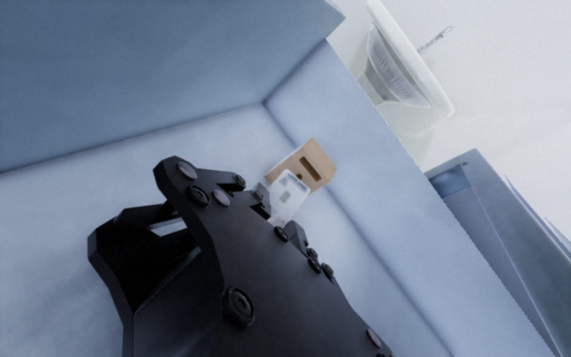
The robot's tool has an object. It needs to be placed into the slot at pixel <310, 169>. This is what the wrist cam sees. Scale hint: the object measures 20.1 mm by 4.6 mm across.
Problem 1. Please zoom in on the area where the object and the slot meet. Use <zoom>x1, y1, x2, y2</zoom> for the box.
<zoom>240, 120, 360, 240</zoom>
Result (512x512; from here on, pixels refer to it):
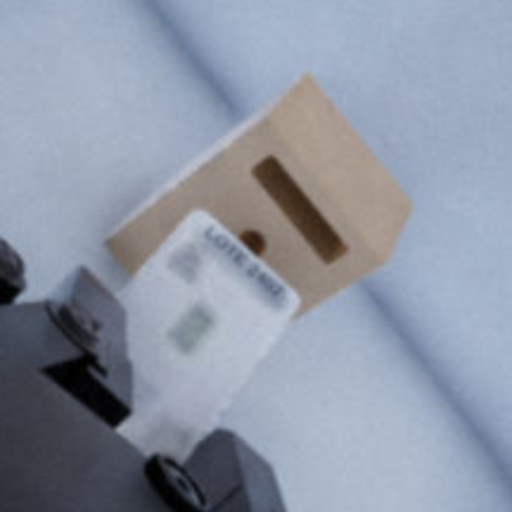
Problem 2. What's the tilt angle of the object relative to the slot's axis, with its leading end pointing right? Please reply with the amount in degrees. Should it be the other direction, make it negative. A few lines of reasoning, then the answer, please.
Leading end at (246, 257)
20 mm back along its center line: (167, 355)
If it were straight, that would be at (195, 327)
The difference has a component of 33.9 px left
At about 7.37 px/mm, that's 33.9 / 7.37 = 4.6 mm
Its tail end leans asin(4.6 / 20) = 13° that way, so its leading end points right
Answer: 13
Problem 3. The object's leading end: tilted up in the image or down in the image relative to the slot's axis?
up
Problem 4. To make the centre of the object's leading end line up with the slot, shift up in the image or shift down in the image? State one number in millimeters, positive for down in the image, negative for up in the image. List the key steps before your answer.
Leading end at (246, 257), slot at (299, 210)
Gap along the axis ≈ 28.1 mm
Pushed straight in, it lands at (300, 181)
Its miss has a component of 29.0 px up in the image
Scale that way ≈ 5.56 px/mm
Offset = 29.0 / 5.56 = 5.2 mm
Answer: 5.2
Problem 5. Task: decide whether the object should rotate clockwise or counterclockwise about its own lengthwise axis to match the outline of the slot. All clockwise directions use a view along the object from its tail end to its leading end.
clockwise
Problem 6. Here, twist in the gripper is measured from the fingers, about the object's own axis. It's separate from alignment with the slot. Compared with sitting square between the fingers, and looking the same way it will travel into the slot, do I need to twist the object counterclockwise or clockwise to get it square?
clockwise
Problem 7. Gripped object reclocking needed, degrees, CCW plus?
-11°
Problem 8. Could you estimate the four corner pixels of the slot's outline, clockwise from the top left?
(249, 170), (271, 153), (350, 250), (326, 265)
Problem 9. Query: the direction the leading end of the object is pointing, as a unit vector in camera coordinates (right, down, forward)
[0.55, -0.64, 0.55]
